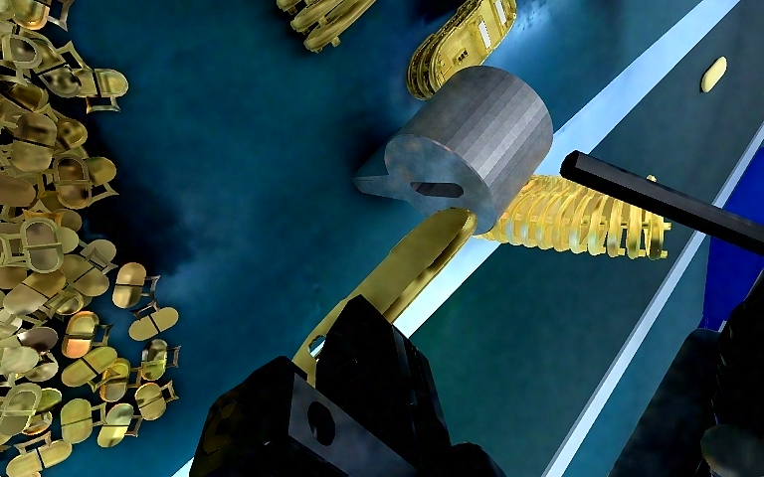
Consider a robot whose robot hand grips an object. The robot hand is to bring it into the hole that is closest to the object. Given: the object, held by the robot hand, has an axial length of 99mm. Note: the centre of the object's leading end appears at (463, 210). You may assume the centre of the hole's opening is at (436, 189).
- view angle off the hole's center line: 61 deg
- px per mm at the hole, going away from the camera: 1.1
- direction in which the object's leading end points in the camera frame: [0.68, -0.68, 0.27]
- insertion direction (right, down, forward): [0.62, -0.72, 0.31]
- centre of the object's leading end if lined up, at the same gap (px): (432, 193)
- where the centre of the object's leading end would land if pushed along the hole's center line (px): (467, 205)
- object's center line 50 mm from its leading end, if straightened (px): (394, 297)
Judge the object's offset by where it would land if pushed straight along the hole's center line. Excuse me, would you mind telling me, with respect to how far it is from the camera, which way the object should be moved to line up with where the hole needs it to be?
Farther from the camera
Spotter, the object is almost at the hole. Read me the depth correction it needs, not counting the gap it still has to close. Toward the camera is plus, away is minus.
-6.1 mm
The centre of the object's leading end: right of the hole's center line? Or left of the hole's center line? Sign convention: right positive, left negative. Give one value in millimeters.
15.4
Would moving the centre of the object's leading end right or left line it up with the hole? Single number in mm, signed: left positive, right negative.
15.4
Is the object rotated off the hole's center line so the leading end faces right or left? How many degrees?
right, 4 deg
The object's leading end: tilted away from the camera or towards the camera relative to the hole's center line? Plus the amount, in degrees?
towards, 2 deg
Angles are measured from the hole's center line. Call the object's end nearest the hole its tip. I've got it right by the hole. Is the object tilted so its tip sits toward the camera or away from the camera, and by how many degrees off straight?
Tip toward the camera, 2°
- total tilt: 5 deg
